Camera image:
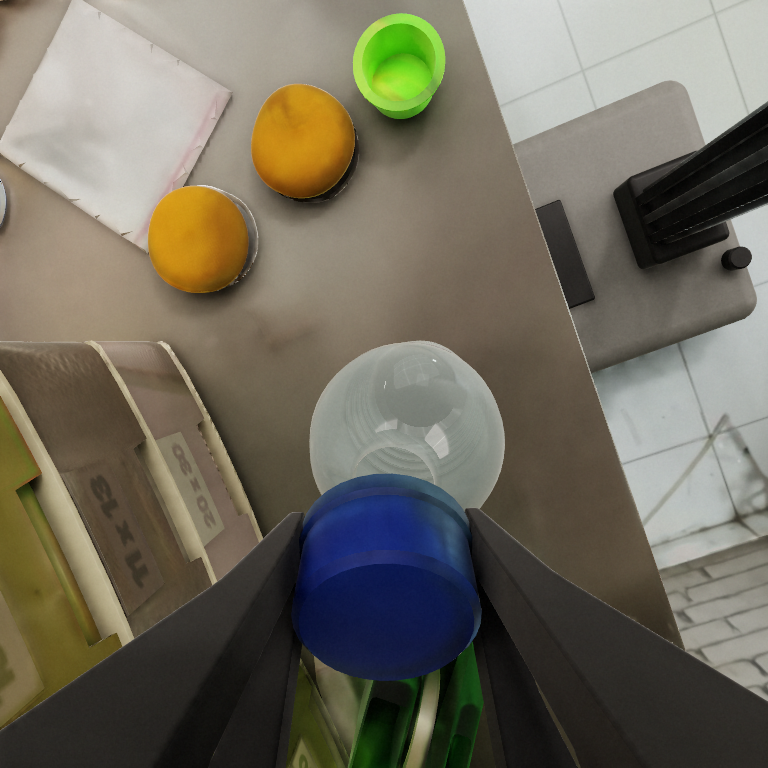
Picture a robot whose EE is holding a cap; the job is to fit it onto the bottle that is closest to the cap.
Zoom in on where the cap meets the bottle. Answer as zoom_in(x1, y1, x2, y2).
zoom_in(200, 300, 530, 630)
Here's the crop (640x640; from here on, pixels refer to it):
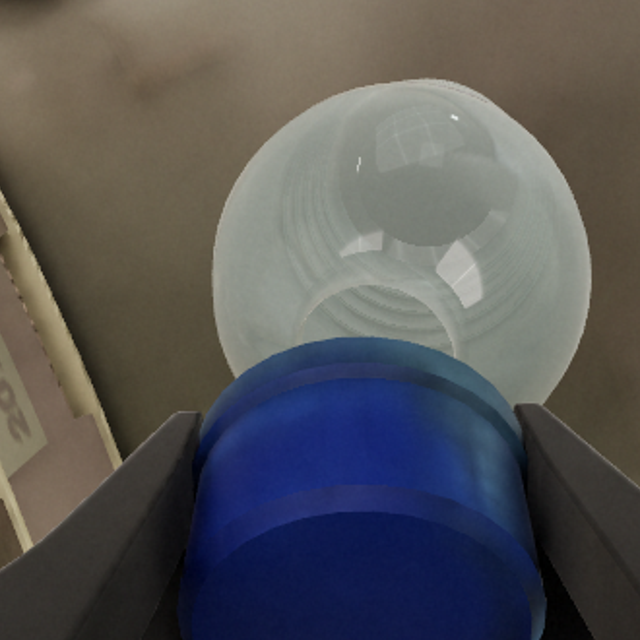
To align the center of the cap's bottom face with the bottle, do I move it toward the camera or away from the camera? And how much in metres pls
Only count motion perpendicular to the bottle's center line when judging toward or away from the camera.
0.0045 m away
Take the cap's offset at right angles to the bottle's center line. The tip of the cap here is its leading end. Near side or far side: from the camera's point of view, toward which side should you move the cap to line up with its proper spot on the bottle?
Far side
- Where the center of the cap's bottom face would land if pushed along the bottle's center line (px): (391, 342)
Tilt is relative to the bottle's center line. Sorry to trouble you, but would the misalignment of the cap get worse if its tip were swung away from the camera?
No
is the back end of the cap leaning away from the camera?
yes
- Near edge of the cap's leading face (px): (408, 341)
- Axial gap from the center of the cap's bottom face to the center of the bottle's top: 0.0514 m
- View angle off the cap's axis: 45°
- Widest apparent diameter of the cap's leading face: 330 px
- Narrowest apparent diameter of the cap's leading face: 244 px
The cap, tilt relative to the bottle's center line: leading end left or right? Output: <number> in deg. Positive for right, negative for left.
-11
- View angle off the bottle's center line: 17°
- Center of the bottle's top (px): (372, 366)
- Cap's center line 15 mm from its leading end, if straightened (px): (345, 532)
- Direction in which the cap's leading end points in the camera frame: [0.00, -0.47, 0.88]
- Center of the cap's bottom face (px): (360, 469)
